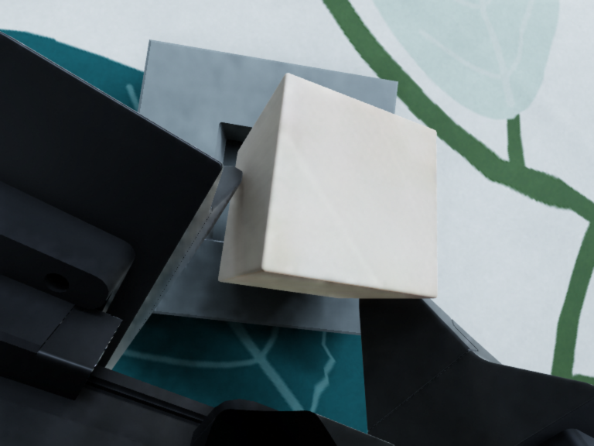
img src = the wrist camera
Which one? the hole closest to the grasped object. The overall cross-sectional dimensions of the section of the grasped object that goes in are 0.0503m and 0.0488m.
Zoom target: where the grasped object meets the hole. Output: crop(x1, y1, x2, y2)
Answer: crop(120, 30, 440, 350)
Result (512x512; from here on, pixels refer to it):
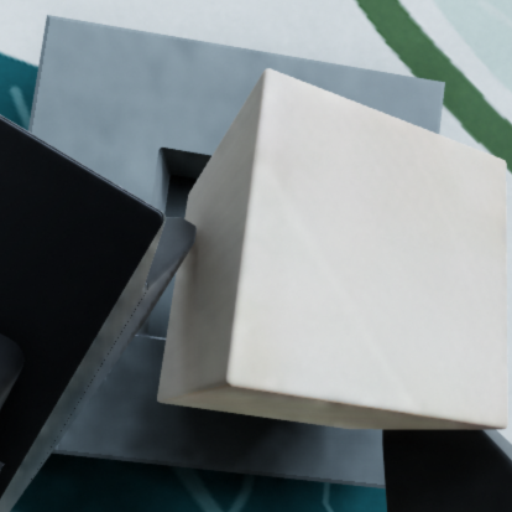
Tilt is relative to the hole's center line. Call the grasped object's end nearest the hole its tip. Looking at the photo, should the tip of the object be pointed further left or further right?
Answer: It should be pointed further right.
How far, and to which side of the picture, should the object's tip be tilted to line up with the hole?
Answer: 18° to the right
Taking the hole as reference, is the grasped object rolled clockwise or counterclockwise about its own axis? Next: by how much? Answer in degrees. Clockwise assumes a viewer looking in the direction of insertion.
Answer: 1° clockwise
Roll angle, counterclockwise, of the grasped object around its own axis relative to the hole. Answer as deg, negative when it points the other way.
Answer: -1
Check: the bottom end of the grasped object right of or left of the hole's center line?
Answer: right
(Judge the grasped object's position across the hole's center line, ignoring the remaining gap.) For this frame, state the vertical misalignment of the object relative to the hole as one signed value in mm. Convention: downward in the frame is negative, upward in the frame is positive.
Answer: -16.4 mm
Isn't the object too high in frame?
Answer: No
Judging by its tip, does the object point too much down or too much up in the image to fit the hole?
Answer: down
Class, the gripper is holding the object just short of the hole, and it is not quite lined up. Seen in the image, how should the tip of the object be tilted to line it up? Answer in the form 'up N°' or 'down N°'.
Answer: up 8°
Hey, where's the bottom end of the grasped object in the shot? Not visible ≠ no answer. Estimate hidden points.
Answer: (271, 313)
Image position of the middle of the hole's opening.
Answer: (239, 254)
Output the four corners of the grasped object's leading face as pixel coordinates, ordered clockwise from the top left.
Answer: (187, 193), (364, 240), (351, 429), (155, 405)
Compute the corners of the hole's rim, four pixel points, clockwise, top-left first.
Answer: (159, 147), (342, 175), (319, 361), (131, 337)
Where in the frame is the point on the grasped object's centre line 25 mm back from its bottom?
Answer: (317, 291)
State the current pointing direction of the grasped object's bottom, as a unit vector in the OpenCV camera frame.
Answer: [-0.39, 0.19, 0.90]
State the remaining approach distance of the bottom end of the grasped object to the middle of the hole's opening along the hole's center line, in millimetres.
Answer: Unclear when looking along the axis: probably 2 to 18 mm. A side view would settle it.
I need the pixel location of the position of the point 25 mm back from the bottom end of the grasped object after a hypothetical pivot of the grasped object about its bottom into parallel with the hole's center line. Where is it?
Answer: (279, 307)
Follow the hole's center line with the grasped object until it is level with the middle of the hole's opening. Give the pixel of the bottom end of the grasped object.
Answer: (268, 315)
